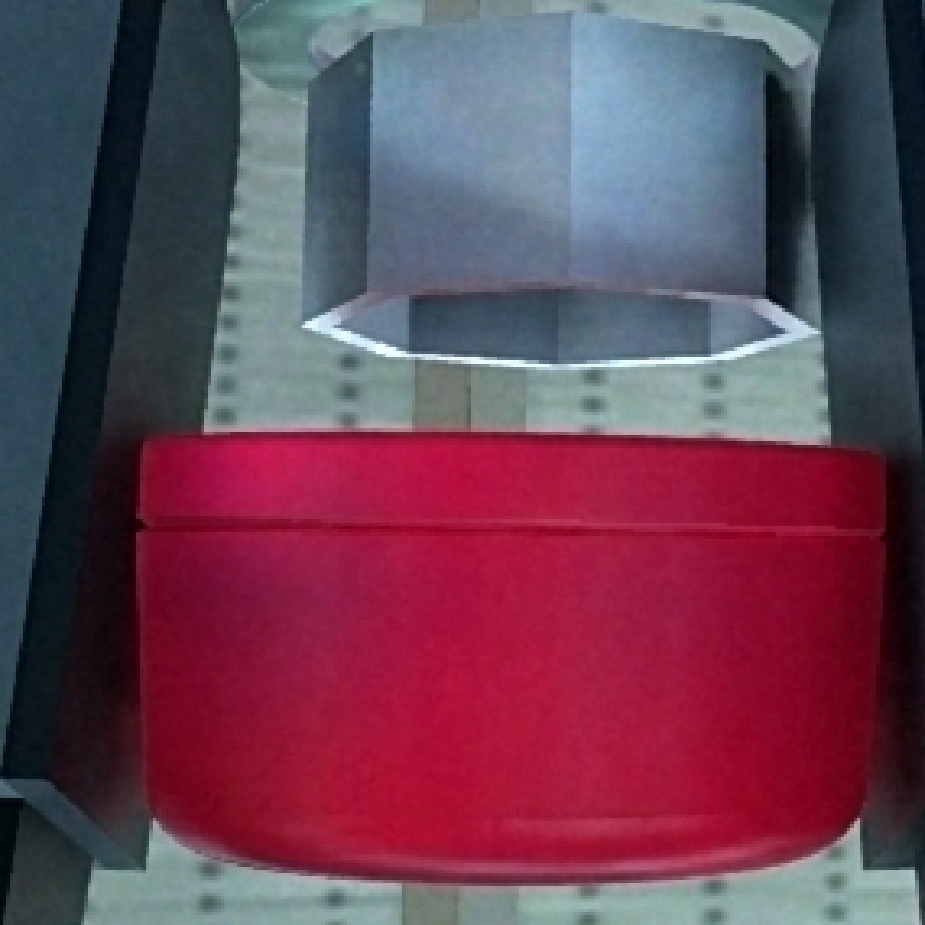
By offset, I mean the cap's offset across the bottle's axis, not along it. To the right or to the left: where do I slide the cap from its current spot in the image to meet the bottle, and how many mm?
To the right, 1.9 mm
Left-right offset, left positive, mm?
1.9 mm
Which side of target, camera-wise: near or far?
Near.
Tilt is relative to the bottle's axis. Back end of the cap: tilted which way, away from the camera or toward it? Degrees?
Away from the camera, 4°
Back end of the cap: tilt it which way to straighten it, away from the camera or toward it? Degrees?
Toward the camera, 4°
